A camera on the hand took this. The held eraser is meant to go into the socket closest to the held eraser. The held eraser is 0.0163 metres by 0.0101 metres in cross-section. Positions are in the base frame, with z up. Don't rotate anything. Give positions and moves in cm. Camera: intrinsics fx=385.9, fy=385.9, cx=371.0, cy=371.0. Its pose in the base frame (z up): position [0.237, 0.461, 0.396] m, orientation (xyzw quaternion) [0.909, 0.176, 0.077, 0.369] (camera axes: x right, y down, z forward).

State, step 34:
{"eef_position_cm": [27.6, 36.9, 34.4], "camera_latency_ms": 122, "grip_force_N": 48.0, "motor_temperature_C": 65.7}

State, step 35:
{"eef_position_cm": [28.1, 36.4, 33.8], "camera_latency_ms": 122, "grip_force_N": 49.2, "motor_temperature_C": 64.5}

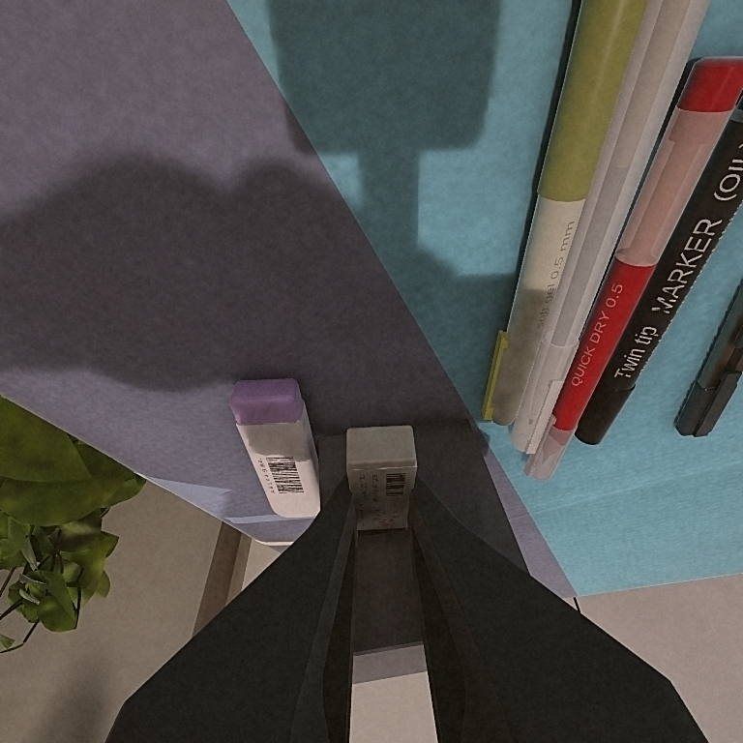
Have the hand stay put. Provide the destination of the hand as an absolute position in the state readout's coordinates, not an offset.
[28.1, 36.4, 33.8]

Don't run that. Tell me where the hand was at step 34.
[27.6, 36.9, 34.4]

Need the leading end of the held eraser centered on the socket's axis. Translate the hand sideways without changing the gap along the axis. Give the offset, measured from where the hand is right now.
[0.1, 0.0, -0.2]
